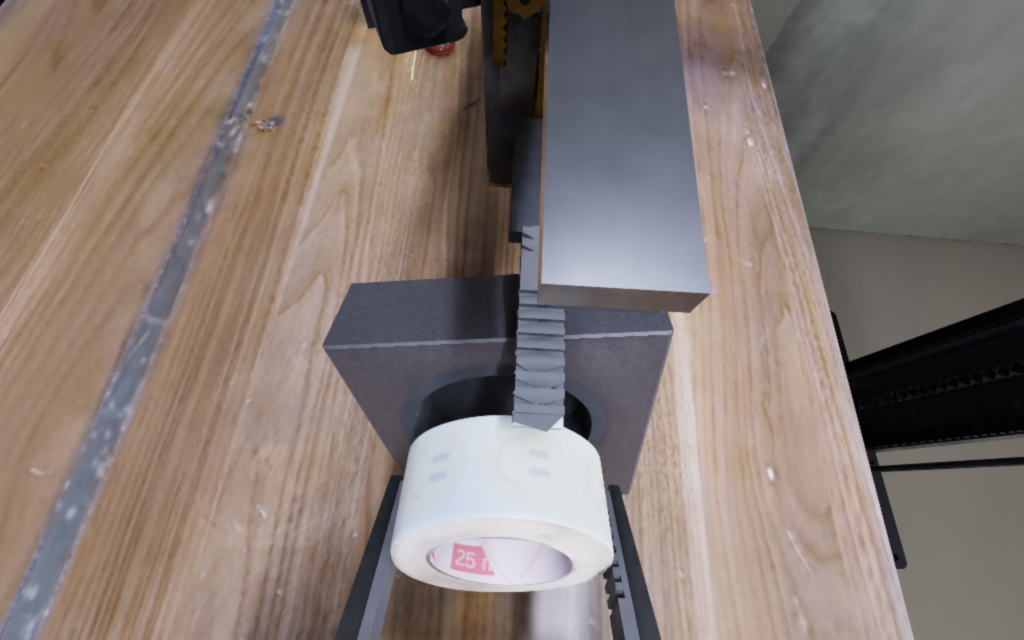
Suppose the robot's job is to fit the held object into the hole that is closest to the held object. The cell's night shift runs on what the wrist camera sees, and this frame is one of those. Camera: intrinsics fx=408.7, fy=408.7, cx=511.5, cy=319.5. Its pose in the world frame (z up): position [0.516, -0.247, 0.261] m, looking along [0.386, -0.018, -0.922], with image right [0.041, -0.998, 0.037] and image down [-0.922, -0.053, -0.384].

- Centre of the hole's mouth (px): [502, 429]
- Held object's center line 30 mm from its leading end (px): [499, 563]
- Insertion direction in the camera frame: [0.02, -0.70, 0.71]
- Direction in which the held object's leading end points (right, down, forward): [0.02, -0.70, 0.71]
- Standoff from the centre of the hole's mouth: 16.3 mm
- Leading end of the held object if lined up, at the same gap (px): [500, 470]
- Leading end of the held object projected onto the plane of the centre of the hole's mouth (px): [504, 425]

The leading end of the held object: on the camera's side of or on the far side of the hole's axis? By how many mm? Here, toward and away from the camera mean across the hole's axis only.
Camera's side, 3.2 mm

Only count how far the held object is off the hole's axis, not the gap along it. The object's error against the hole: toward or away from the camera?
Toward

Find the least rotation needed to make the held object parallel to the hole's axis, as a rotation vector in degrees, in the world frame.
[0, 0, 0]

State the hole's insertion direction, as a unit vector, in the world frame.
[0.92, 0.00, -0.38]

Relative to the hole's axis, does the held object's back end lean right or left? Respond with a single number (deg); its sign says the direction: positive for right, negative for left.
+0.2

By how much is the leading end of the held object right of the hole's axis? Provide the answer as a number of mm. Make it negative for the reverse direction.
+0.7

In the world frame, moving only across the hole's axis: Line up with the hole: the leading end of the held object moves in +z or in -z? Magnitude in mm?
-z, 2.9 mm

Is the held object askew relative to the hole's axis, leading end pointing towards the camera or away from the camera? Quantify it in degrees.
Away, 0.5°
